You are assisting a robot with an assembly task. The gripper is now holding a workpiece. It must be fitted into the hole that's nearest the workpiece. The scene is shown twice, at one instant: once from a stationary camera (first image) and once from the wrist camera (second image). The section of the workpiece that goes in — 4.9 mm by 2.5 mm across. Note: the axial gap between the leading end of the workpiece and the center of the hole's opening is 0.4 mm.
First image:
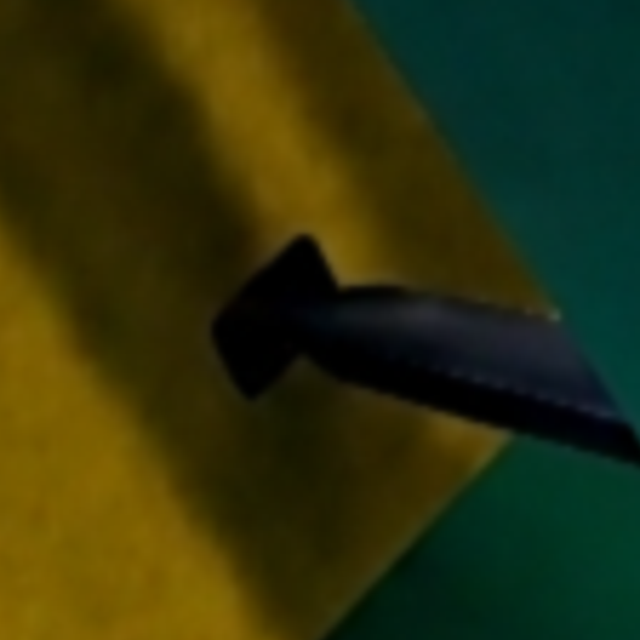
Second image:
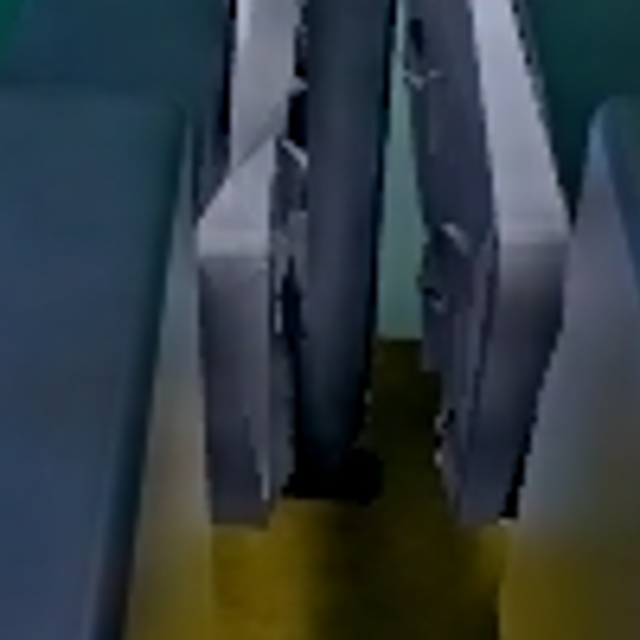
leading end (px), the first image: (283, 313)
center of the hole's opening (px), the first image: (278, 315)
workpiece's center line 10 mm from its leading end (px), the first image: (484, 366)
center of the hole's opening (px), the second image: (324, 473)
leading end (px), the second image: (325, 470)
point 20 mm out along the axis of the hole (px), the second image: (368, 228)
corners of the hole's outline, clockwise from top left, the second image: (270, 443), (379, 451), (381, 503), (267, 494)
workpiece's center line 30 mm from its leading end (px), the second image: (345, 15)
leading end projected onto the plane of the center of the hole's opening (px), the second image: (324, 474)
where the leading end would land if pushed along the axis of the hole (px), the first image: (277, 312)
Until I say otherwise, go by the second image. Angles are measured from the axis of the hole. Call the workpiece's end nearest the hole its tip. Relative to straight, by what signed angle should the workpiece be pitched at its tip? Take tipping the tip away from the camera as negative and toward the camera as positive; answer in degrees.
-10.1°
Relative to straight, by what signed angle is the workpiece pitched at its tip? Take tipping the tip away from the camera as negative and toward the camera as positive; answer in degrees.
+10.1°
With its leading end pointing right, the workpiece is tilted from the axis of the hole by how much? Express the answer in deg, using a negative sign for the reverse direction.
5.7
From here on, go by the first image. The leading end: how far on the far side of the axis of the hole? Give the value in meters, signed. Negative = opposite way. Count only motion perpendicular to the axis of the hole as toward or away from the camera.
0.000
